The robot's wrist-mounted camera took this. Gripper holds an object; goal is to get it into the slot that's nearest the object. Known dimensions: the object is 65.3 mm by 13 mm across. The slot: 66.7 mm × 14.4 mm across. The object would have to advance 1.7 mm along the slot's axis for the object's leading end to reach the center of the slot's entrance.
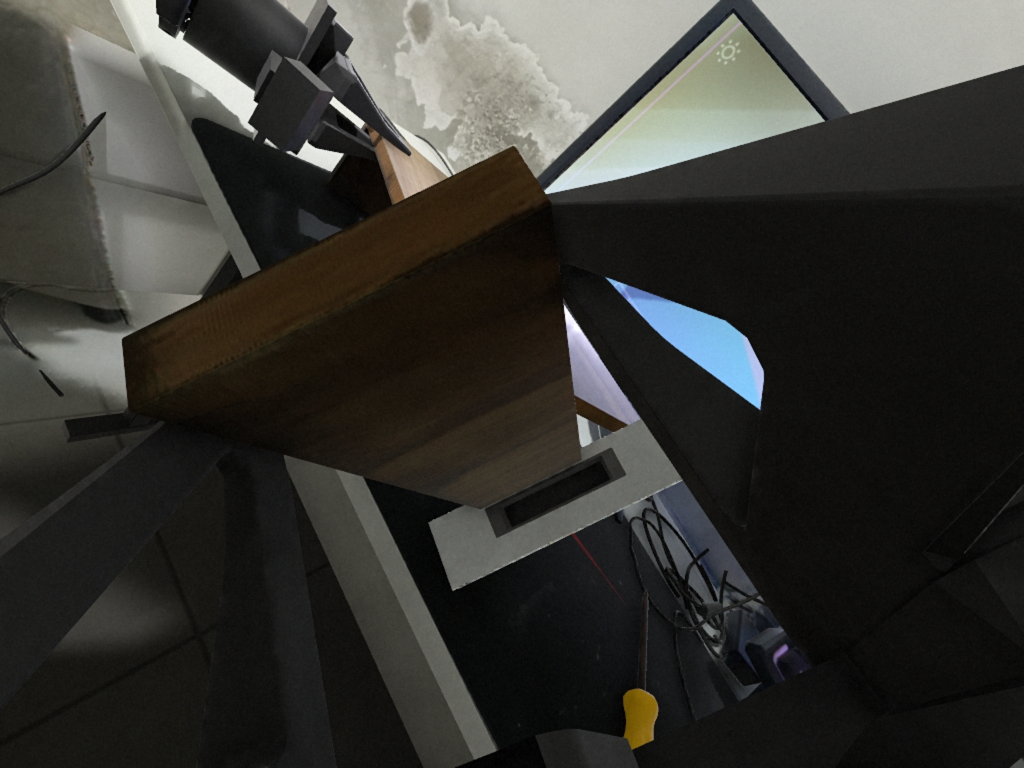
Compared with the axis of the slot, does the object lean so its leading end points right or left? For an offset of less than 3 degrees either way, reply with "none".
none

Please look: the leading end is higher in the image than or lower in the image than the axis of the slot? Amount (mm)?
higher, 10.0 mm

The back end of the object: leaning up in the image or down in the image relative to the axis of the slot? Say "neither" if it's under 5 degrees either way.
neither

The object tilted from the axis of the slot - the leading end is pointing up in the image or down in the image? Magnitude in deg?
down, 1 degree

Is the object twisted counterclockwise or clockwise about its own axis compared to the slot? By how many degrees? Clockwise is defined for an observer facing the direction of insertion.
0 degrees

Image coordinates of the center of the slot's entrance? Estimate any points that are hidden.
[554, 492]

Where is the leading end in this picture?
[526, 474]

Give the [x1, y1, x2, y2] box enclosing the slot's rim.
[497, 455, 613, 529]

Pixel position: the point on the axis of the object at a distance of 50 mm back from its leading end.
[512, 460]

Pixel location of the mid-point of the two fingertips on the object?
[388, 317]

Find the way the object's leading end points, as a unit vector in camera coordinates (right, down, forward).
[0.17, 0.33, 0.93]

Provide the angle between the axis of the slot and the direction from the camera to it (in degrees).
7 degrees

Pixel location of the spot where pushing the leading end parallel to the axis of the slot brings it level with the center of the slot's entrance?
[526, 475]
